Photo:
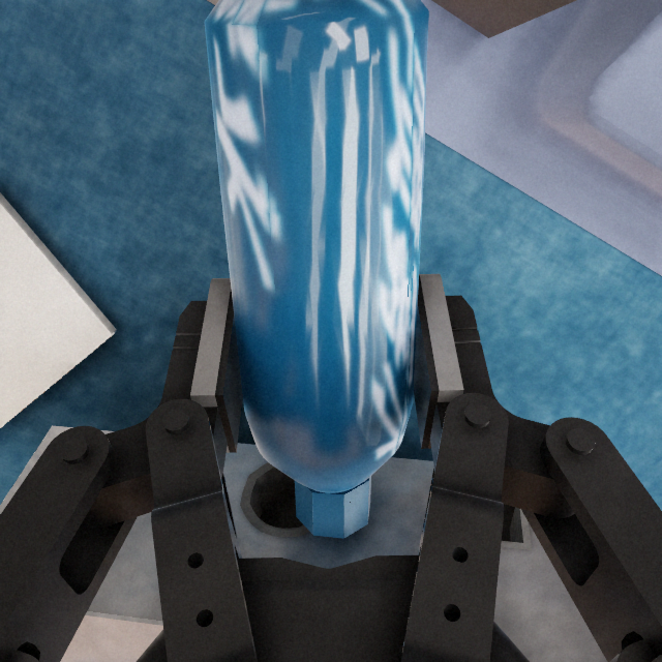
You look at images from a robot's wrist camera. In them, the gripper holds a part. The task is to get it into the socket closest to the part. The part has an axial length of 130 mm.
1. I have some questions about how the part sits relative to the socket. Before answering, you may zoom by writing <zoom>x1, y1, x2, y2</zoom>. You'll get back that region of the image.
<zoom>190, 262, 590, 662</zoom>
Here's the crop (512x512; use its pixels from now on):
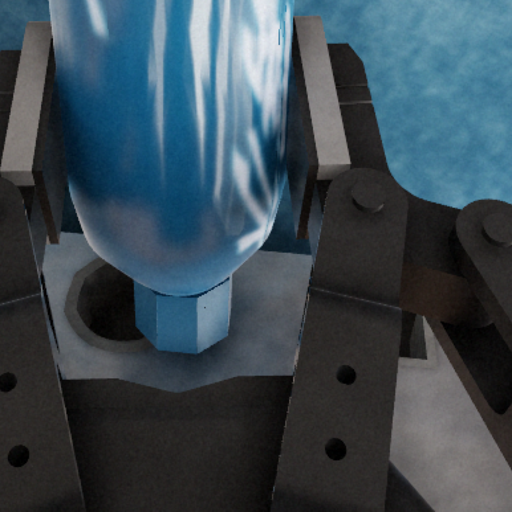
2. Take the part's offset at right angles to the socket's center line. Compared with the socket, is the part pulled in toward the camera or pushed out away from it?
Pulled in
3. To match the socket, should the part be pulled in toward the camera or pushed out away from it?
Pushed out
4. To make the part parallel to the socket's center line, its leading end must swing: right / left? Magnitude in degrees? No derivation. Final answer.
1° right
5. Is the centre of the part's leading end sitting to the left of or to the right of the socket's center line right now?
right
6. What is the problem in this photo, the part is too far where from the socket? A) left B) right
B
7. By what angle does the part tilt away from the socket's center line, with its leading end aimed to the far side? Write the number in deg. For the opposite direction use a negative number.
-9
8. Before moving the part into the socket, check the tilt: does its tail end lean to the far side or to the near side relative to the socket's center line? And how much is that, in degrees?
9° to the far side
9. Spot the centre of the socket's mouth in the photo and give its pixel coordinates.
(127, 297)
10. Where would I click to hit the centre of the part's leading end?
(184, 317)
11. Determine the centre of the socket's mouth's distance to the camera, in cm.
19.2 cm
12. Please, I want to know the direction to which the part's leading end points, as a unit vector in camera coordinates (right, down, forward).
[0.02, 0.87, 0.49]
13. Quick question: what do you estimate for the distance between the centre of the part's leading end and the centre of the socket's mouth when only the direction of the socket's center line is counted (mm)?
2
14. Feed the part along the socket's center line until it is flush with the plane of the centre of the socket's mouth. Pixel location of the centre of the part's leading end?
(184, 322)
